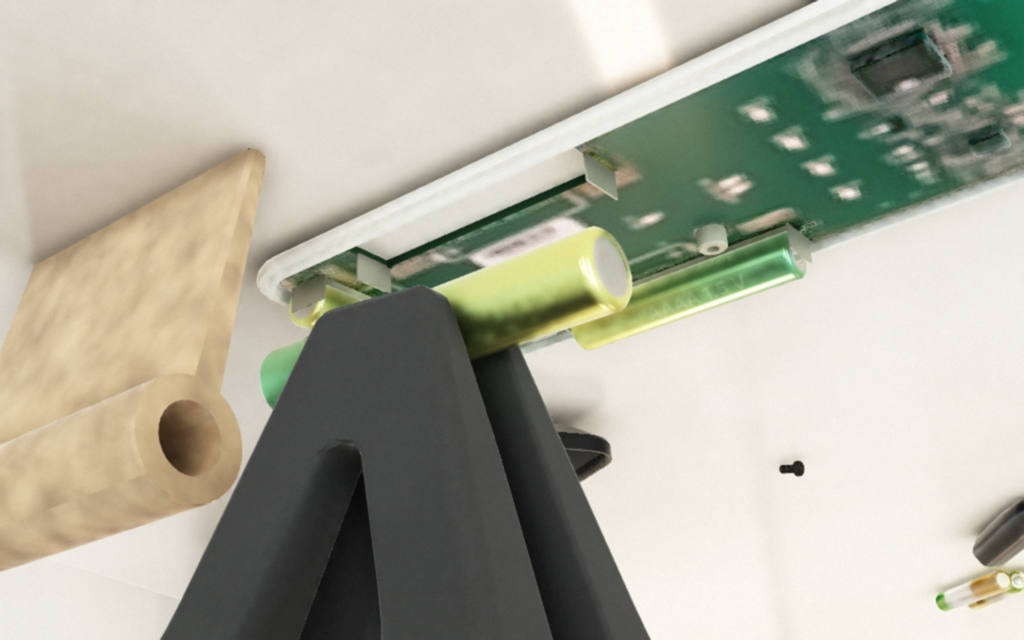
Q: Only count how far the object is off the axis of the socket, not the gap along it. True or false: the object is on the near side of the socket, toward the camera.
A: True
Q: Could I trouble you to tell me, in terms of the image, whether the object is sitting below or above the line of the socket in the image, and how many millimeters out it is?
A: Above, 2 mm
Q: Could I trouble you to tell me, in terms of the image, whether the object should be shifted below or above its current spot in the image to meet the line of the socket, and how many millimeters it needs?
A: Below, 2 mm
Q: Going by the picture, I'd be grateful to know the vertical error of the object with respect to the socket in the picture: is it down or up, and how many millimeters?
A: Up, 2 mm
